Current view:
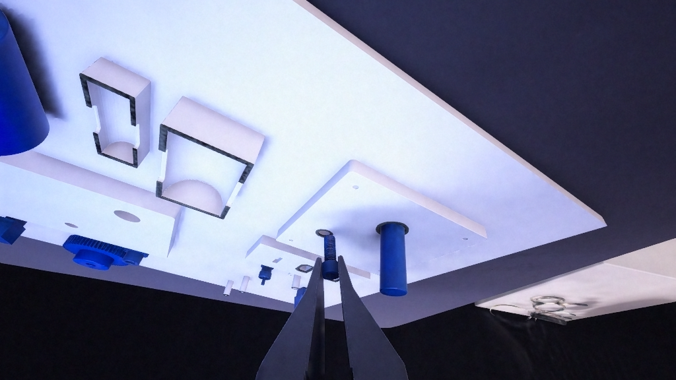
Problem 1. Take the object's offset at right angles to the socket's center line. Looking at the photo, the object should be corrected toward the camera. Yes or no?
No
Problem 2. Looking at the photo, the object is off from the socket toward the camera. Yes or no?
Yes
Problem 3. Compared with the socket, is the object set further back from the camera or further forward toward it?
Further forward
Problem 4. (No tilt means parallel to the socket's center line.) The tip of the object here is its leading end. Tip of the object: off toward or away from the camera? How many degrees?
Away, 7°
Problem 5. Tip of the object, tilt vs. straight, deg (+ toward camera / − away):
-7°
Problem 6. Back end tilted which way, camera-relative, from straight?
Toward the camera.
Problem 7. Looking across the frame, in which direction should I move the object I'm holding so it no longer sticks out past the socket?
To the left.
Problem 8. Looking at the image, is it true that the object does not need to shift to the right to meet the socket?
Yes
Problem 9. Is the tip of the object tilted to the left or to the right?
The tip is tilted to the left.
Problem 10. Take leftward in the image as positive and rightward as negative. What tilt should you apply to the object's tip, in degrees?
-8°
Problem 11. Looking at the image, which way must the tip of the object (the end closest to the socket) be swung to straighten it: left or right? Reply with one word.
right
